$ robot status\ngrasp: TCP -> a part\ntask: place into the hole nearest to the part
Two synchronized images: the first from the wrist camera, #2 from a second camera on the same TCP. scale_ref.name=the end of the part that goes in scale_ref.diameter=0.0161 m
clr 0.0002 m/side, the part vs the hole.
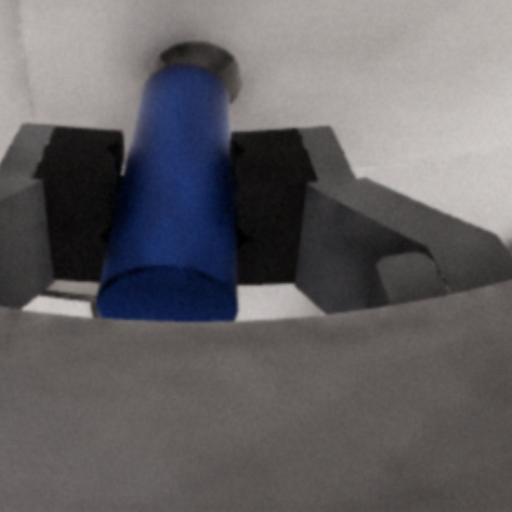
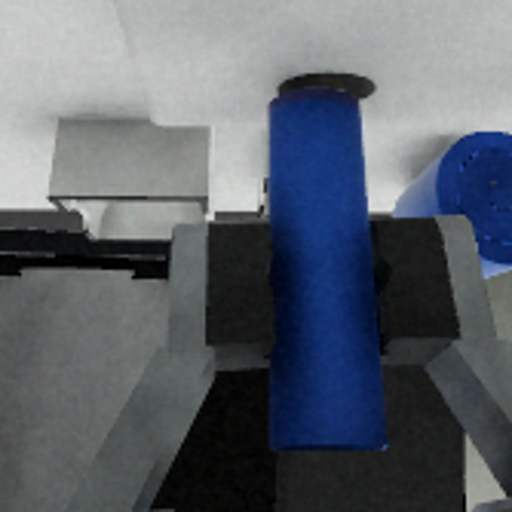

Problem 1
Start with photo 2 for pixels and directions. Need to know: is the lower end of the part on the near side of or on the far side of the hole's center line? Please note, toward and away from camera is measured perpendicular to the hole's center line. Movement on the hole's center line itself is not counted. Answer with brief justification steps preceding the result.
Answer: Photo 2: leading end at (313, 104), hole at (326, 90)
Photo 1: leading end at (184, 99), hole at (195, 80)
Let g be the gap along the axis, d the offset away from photo 2's camera, and s the offset to the right in photo 2
s ≈ -2.3 mm
In photo 2 it looks 2.4 mm out along the axis: 0.95 g + 0.32 d = 2.4
In photo 1 it looks 3.6 mm out along the axis: 0.56 g + 0.82 d - 0.12 s = 3.6
Solving: g = 1.5 mm, d = 3.0 mm
Final answer: far side
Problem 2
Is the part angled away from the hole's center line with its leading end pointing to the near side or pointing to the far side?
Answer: far side
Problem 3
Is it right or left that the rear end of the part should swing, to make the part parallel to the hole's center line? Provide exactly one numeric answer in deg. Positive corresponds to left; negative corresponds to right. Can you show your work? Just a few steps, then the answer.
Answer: Leading end at (313, 104)
30 mm back along its center line: (322, 291)
If it were straight, that would be at (320, 293)
The difference has a component of 2.6 px right
At about 6.56 px/mm, that's 2.6 / 6.56 = 0.4 mm
Its rear end leans asin(0.4 / 30) = 1° that way, so its leading end points left
Final answer: 1
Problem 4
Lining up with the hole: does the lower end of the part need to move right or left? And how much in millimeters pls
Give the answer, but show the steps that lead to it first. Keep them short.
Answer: Leading end at (313, 104), hole at (326, 90)
Gap along the axis ≈ 1.6 mm
Pushed straight in, it lands at (313, 96)
Its miss has a component of 13.2 px left
Scale that way ≈ 5.77 px/mm
Offset = 13.2 / 5.77 = 2.3 mm
Final answer: 2.3 mm right
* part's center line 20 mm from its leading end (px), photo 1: (180, 164)
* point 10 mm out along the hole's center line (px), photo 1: (194, 113)
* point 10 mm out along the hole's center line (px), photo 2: (329, 148)
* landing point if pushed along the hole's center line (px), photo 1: (185, 95)
